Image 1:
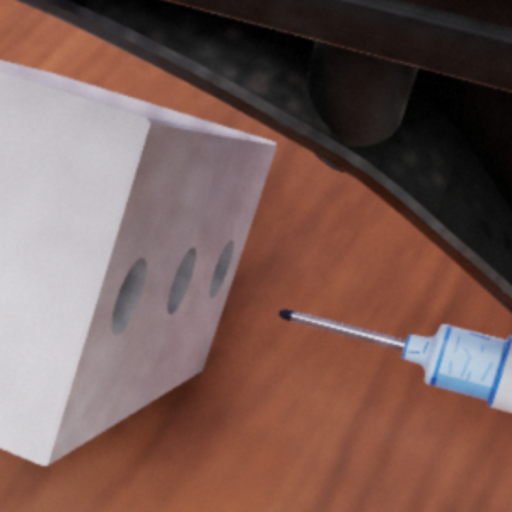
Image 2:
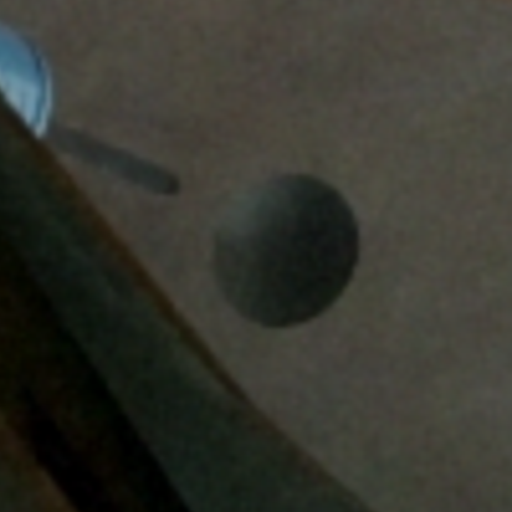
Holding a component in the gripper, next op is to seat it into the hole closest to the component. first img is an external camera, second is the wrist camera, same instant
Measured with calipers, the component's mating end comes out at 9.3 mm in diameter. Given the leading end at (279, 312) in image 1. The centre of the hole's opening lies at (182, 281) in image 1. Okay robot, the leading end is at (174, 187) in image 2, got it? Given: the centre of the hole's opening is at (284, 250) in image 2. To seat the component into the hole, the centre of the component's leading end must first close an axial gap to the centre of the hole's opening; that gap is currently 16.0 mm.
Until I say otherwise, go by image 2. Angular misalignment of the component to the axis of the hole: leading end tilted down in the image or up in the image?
up
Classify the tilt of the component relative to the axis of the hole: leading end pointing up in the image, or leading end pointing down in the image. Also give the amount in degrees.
up, 4°
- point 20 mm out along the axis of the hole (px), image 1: (302, 324)
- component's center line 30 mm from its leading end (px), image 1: (478, 365)
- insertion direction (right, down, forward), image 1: [-0.89, -0.35, 0.28]
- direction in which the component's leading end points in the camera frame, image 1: [-0.91, -0.27, 0.30]
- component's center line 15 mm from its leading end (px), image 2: (58, 136)
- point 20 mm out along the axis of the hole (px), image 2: (155, 166)
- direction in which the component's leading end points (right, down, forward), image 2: [0.57, 0.25, 0.78]
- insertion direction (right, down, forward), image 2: [0.55, 0.33, 0.77]
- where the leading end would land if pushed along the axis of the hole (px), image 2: (277, 253)
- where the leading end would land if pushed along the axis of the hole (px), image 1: (183, 278)
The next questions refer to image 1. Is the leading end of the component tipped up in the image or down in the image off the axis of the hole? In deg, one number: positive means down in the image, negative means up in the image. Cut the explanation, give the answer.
5
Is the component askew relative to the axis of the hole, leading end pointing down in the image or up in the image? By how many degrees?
down, 5°
